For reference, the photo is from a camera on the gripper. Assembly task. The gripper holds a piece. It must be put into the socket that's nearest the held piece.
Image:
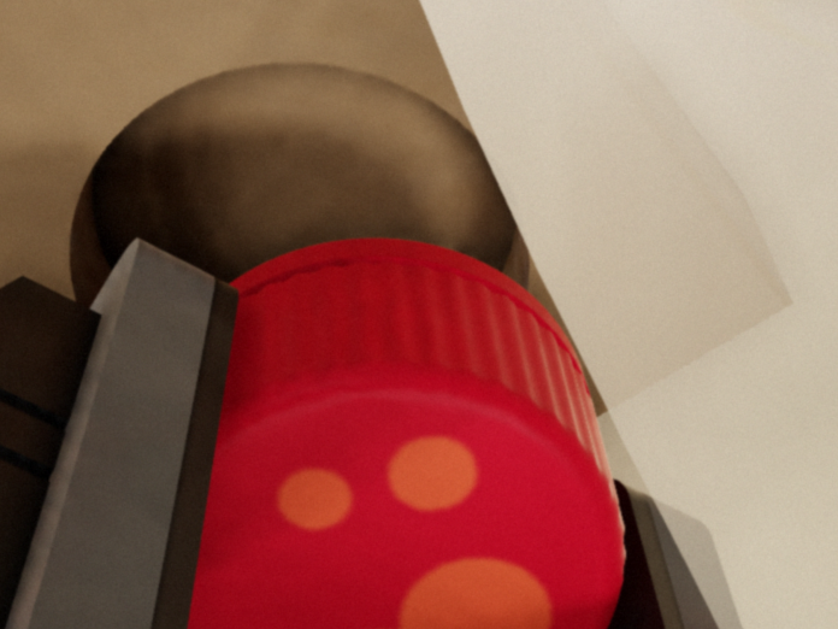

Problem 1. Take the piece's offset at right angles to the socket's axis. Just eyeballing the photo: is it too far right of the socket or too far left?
It's too far right.

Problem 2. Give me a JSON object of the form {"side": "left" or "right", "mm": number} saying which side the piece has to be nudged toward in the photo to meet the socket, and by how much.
{"side": "left", "mm": 5.4}

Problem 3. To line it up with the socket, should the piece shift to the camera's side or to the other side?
the camera's side

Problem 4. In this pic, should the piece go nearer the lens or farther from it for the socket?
Nearer

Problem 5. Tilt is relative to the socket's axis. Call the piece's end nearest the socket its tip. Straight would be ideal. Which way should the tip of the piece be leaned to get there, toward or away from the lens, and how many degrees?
Toward the lens, 4°

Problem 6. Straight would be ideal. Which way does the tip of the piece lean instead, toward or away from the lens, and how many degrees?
Away from the lens, 4°

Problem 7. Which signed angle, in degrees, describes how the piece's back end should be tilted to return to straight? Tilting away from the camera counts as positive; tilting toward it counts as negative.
+4°
